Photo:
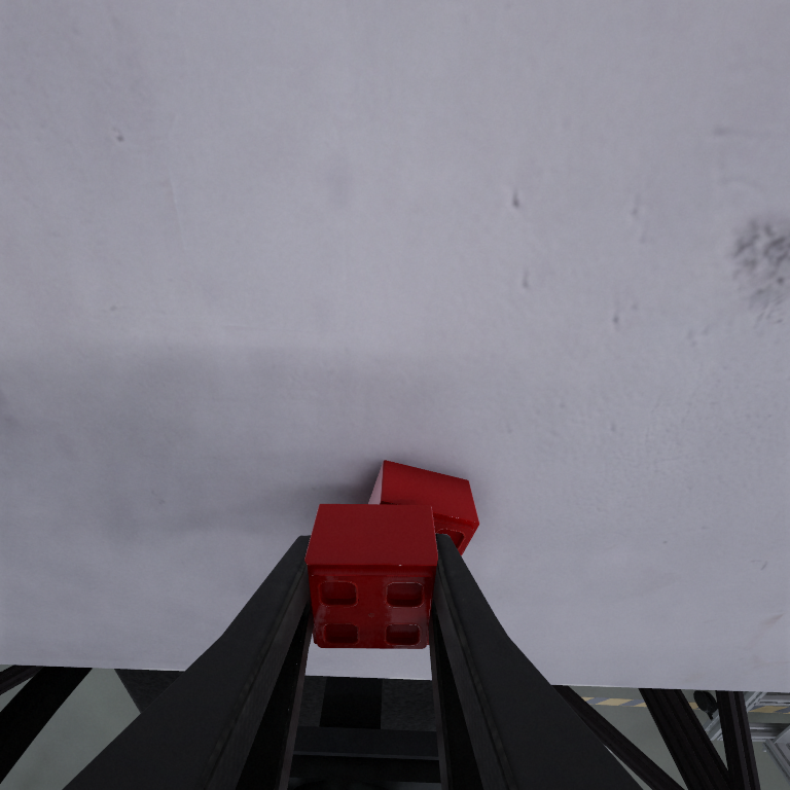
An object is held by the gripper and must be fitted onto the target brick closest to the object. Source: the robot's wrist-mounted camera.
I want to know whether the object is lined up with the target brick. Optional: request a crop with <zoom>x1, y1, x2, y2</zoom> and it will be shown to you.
<zoom>160, 400, 530, 770</zoom>
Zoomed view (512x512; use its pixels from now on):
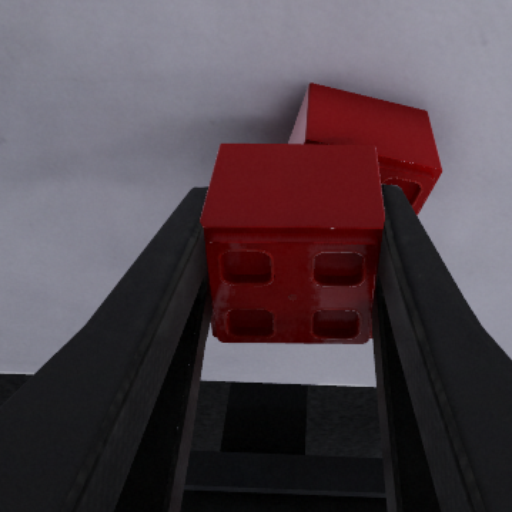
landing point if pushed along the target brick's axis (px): (299, 187)
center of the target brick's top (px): (354, 209)
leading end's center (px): (298, 199)
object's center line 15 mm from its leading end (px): (294, 265)
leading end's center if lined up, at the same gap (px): (354, 221)
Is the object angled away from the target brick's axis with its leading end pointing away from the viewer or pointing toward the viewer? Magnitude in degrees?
1 deg away
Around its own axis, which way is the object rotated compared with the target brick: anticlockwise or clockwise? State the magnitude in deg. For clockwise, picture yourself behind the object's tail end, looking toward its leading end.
15 deg anticlockwise
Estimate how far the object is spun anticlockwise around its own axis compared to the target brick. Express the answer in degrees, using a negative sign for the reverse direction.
15
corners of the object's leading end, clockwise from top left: (219, 142), (376, 144), (367, 248), (229, 247)
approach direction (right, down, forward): [0.01, -0.46, 0.89]
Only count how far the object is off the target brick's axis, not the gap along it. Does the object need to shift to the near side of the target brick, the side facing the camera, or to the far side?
far
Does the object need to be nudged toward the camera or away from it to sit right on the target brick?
Away from it
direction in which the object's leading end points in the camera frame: [0.00, -0.44, 0.90]
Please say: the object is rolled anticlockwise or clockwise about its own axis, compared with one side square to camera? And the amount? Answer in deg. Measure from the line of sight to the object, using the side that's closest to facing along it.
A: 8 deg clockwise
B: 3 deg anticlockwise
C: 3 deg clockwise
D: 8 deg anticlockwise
B
